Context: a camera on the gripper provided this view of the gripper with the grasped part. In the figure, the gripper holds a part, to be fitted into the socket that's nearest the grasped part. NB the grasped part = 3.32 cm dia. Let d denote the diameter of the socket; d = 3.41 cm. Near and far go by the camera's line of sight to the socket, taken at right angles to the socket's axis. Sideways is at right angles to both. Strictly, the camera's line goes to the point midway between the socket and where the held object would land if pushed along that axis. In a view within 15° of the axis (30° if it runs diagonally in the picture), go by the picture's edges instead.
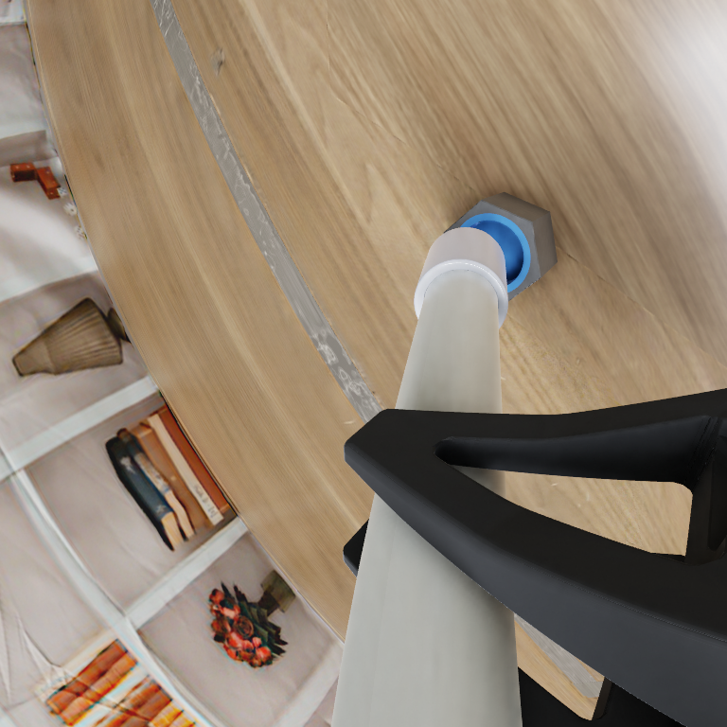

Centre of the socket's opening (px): [490, 254]
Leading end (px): [465, 264]
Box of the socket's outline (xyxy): [458, 220, 523, 288]
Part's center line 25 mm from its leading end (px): [463, 286]
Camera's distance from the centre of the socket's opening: 26.0 cm
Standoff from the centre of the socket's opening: 36 mm
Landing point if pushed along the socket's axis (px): [496, 246]
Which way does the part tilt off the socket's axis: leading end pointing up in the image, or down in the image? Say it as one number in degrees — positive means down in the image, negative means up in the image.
-15.7
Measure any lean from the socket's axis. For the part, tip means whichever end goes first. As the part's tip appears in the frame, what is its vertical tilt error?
Tip tilted up
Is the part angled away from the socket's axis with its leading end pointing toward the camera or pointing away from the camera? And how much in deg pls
15.4 degrees away
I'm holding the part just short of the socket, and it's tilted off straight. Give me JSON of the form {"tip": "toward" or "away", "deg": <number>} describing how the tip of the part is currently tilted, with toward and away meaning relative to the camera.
{"tip": "away", "deg": 15.4}
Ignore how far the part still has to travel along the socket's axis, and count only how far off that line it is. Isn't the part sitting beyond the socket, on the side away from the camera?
No
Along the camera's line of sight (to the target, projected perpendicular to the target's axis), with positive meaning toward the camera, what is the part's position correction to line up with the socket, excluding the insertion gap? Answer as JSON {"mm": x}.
{"mm": -5}
